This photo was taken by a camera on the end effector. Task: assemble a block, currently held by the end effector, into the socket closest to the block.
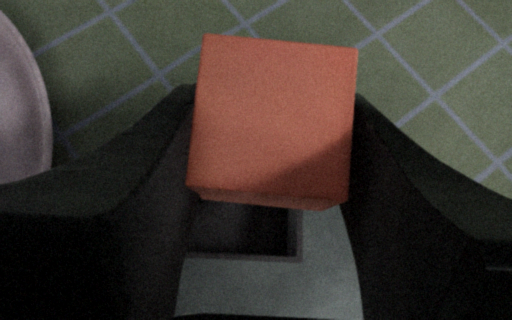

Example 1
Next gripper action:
Tilt the block's rear end 9.5° to the far side, pivoting on its leading end. Roll it 3.1° counterclockwise, as seen from its rear end. Shift the block 3.9 mm left and 12.8 mm to the near side. Then push it straight in.

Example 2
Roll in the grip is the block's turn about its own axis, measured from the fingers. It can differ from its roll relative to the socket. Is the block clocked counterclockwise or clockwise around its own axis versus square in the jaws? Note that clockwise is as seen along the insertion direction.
Clockwise

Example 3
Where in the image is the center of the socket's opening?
[241, 197]

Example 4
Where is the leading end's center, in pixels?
[267, 146]

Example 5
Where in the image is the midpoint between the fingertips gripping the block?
[270, 121]

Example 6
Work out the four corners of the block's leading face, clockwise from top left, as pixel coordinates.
[215, 83], [331, 95], [323, 211], [201, 199]

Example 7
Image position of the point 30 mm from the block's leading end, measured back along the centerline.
[272, 119]

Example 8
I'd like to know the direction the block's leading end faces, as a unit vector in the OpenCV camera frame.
[-0.01, 0.17, 0.99]

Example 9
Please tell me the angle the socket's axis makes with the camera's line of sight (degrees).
14.1°

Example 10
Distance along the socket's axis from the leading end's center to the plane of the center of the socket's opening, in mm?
Unclear from nearly end-on: roughly 4 to 19 mm. A side view would help.

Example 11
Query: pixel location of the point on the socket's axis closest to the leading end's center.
[244, 183]

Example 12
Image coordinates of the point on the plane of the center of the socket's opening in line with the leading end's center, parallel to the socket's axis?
[262, 163]

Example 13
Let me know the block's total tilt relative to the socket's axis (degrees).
9.6°
